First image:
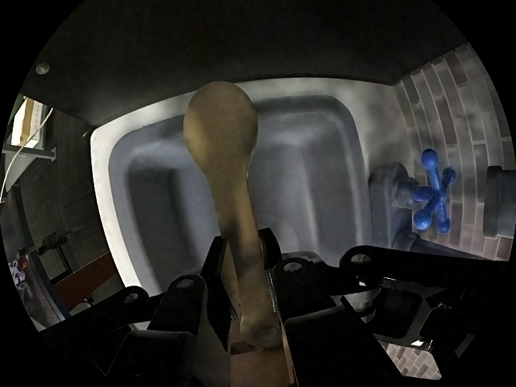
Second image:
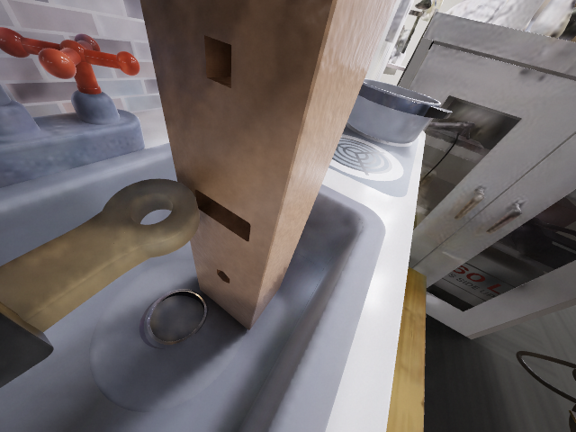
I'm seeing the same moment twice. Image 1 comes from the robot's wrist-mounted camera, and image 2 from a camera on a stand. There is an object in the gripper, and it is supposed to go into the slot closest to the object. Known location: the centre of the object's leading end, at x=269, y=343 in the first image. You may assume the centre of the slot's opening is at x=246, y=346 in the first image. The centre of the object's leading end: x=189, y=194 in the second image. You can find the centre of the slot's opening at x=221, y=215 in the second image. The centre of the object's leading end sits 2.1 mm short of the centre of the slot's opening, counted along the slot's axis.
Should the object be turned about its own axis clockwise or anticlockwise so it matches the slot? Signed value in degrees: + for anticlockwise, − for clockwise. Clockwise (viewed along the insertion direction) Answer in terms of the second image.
+6
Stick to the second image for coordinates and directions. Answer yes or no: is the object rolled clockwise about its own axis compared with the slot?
yes
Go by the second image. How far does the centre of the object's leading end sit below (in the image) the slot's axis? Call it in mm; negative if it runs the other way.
-13.3
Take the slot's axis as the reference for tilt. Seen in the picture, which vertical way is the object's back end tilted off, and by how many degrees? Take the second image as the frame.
Down, 4°
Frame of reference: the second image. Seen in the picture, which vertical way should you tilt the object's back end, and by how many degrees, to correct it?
Up, 4°
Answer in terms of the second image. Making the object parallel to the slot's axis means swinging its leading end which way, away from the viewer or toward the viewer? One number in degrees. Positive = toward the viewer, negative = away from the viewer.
-7
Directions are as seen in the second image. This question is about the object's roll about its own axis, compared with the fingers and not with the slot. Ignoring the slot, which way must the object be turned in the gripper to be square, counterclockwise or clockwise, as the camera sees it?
It must be turned counterclockwise in the gripper.
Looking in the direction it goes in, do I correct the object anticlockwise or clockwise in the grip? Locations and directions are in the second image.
anticlockwise
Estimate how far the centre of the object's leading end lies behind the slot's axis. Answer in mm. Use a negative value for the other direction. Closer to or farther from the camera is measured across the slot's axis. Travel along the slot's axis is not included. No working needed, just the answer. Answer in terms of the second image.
+7.4
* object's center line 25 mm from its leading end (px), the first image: x=261, y=313
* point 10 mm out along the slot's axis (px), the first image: x=241, y=337
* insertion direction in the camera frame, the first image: [0.22, 0.97, 0.08]
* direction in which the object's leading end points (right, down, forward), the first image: [0.21, 0.98, -0.07]
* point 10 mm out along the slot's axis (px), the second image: x=201, y=229
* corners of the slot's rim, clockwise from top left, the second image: x=194, y=188, x=251, y=224, x=248, y=242, x=197, y=208
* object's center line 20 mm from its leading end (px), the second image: x=139, y=225
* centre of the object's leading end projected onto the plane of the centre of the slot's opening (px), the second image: x=194, y=192
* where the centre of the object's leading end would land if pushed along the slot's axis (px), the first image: x=270, y=345
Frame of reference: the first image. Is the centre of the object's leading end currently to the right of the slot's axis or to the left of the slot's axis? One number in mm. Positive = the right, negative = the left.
+14.2
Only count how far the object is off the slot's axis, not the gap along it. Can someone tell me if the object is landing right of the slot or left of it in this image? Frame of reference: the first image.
It's landing right of it.
